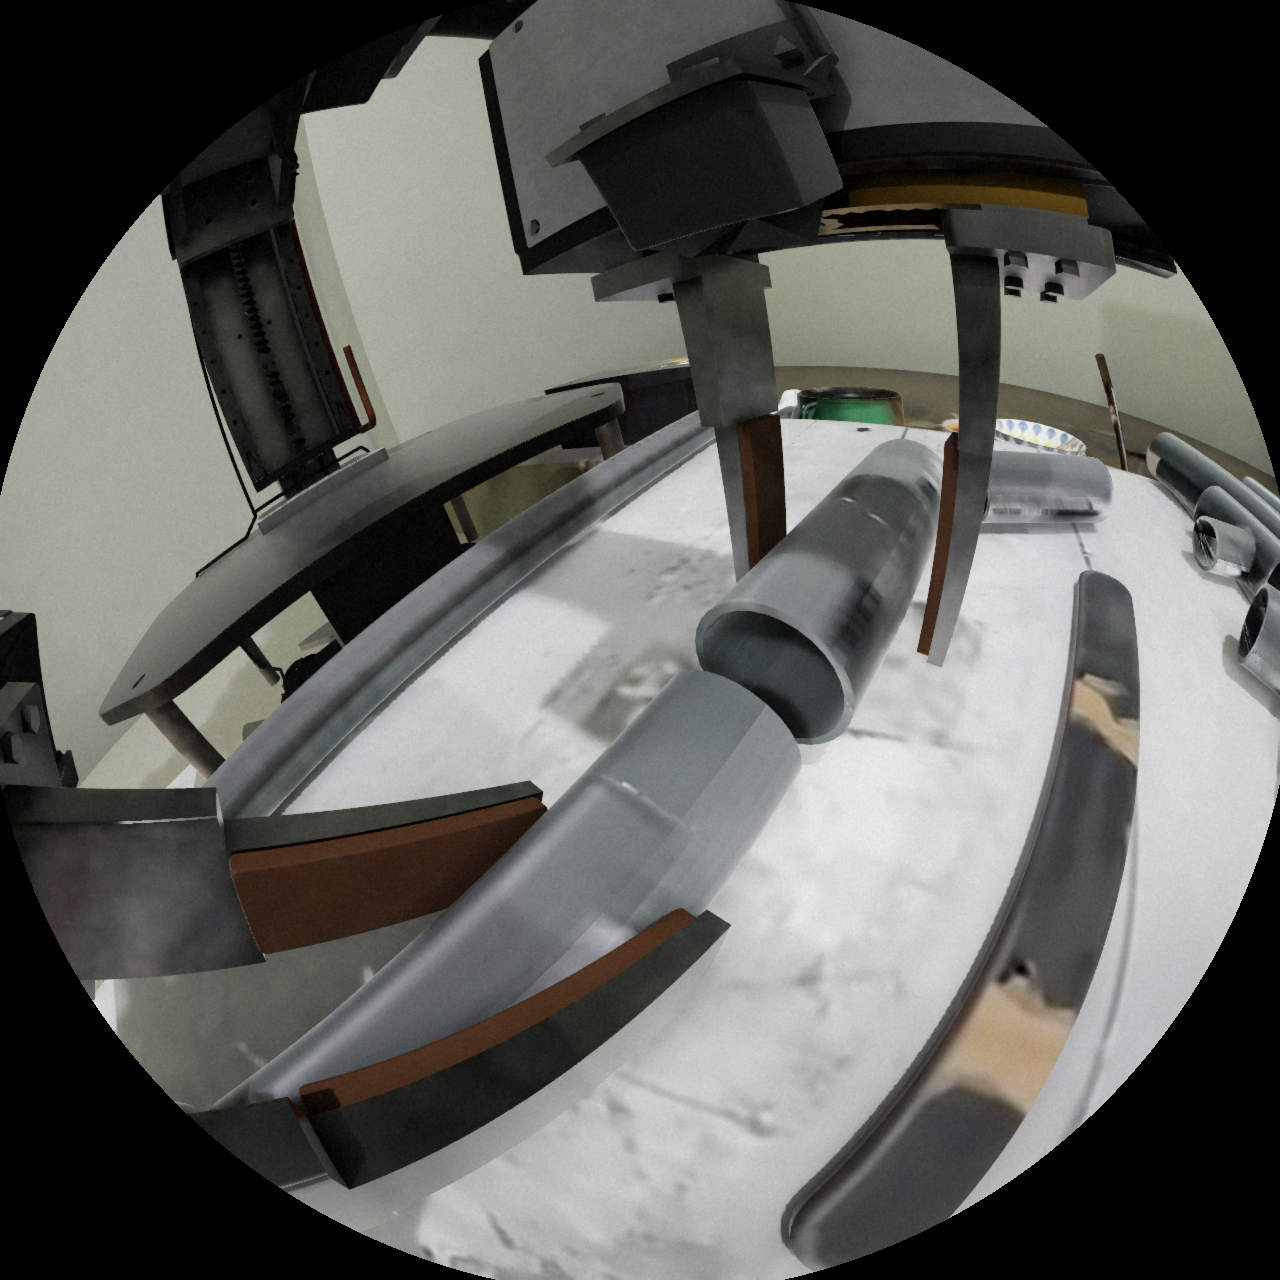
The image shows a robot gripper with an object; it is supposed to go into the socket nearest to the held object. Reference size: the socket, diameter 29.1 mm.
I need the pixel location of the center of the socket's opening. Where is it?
(770, 678)

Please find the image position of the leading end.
(731, 731)

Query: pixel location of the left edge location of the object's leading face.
(669, 682)

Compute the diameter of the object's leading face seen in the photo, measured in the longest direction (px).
159

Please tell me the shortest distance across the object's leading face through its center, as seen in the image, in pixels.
77

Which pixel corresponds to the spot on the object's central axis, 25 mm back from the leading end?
(634, 847)

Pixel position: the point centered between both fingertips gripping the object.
(598, 889)

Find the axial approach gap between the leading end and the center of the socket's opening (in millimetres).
12

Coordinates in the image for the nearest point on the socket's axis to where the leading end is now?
(732, 726)

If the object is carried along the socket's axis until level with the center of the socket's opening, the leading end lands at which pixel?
(768, 683)

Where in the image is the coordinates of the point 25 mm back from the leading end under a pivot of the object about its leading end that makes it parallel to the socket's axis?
(633, 846)

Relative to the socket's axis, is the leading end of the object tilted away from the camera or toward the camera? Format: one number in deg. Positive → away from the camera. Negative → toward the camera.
0

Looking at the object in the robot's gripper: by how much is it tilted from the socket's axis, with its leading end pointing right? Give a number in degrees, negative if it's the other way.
0

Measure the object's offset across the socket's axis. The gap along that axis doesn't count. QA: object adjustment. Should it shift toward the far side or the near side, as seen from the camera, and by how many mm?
Near side, 2 mm

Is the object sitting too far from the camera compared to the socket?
Yes
